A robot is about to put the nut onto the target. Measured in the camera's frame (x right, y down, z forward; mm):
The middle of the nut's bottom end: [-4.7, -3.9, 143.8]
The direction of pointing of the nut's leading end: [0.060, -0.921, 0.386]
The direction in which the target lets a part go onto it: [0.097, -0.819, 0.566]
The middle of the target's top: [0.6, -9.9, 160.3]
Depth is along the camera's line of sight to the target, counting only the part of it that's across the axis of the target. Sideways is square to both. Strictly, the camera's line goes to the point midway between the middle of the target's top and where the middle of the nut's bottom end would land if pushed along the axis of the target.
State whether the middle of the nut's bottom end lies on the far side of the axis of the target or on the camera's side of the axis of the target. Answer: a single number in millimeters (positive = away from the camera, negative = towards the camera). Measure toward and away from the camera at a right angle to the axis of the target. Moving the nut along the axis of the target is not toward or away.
-9.8
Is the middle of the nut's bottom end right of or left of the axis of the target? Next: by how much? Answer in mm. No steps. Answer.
left, 4.8 mm
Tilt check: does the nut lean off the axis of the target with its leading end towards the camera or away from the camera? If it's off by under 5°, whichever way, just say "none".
towards
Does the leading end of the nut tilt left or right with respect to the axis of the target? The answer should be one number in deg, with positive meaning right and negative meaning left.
-3
